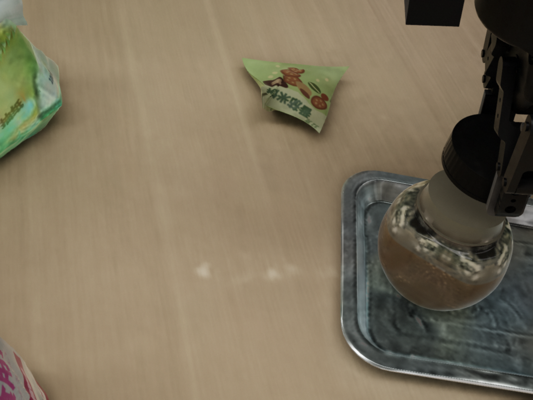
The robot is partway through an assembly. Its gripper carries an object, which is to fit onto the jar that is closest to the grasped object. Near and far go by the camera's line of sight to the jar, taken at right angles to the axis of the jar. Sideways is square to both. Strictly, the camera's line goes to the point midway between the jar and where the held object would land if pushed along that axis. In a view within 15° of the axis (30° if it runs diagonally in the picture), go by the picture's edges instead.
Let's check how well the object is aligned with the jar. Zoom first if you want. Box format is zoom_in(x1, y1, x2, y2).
zoom_in(383, 120, 533, 270)
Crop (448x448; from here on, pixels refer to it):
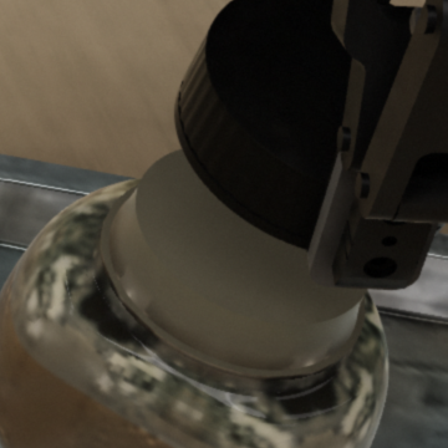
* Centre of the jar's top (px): (254,231)
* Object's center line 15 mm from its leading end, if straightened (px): (342,96)
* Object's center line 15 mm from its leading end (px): (342,99)
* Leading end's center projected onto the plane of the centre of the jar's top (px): (270,228)
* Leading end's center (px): (315,146)
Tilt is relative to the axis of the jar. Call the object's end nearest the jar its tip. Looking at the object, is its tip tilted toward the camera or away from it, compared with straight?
away
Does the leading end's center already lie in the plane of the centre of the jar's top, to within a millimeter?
No
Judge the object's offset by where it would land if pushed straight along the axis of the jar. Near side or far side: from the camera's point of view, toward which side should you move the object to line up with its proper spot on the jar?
Near side
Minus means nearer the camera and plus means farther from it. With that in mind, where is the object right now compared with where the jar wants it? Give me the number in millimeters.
+3.6 mm
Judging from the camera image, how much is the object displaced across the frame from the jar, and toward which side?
2.9 mm toward the right
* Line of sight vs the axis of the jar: 50°
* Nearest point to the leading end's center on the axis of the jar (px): (297,149)
